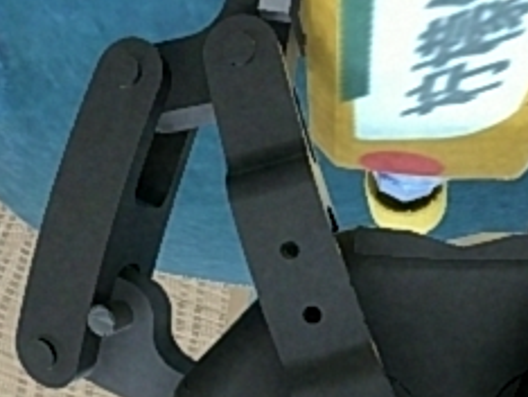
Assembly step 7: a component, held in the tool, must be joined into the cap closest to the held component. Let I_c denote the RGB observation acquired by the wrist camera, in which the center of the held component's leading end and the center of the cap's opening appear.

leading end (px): (405, 170)
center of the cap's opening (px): (405, 178)
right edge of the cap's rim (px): (441, 175)
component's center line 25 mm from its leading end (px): (415, 133)
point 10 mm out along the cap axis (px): (404, 164)
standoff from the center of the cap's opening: 4.6 mm
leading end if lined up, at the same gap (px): (405, 171)
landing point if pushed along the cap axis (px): (406, 176)
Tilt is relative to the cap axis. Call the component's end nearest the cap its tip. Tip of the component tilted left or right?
Left
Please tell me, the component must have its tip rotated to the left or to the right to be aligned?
To the right.
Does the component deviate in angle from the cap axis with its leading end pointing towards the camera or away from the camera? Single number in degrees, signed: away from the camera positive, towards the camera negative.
3.1
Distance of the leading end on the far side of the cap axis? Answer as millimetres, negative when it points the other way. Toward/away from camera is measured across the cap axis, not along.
0.6
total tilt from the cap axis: 9.0°
